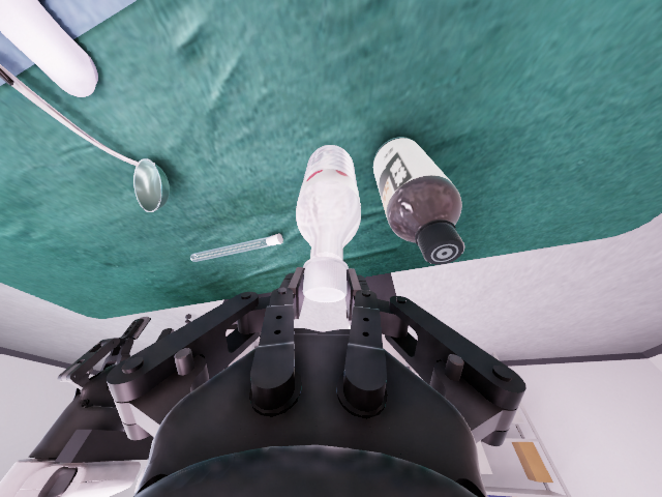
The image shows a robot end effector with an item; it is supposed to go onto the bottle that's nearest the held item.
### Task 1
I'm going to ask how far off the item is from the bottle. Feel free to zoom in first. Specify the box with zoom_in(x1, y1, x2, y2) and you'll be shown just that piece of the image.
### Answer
zoom_in(280, 210, 390, 320)
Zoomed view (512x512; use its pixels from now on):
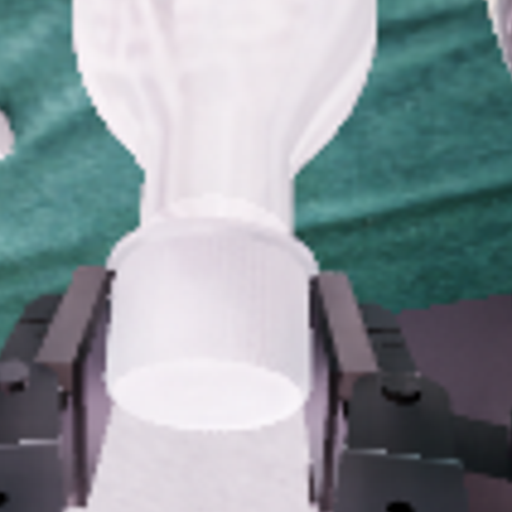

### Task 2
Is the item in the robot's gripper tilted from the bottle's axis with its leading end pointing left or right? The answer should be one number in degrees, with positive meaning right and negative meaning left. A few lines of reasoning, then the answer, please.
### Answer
Leading end at [212, 271]
20 mm back along its center line: [207, 385]
If it were straight, that would be at [208, 374]
The difference has a component of 0.1 px right
At about 6.54 px/mm, that's 0.1 / 6.54 = 0.0 mm
Its tail end leans asin(0.0 / 20) = 0° that way
Answer: 0

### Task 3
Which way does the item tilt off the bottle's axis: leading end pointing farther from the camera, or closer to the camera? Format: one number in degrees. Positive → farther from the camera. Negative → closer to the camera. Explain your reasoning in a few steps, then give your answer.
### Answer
If it were straight, the item would be seen about 51° from end-on
It's seen about 61° from end-on
Its tail end leans 61 - 51 = 10° farther from the camera, so its leading end points closer to the camera
Answer: -10

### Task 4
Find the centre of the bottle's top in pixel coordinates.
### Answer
[215, 249]

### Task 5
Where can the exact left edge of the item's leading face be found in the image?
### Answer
[108, 267]

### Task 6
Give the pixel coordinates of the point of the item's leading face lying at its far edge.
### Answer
[210, 318]

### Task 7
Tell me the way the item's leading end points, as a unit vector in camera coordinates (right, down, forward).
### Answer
[0.02, -0.82, 0.57]

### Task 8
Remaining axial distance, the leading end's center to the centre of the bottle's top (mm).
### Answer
5.3 mm

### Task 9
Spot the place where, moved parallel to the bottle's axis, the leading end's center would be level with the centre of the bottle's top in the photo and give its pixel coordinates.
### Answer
[213, 247]
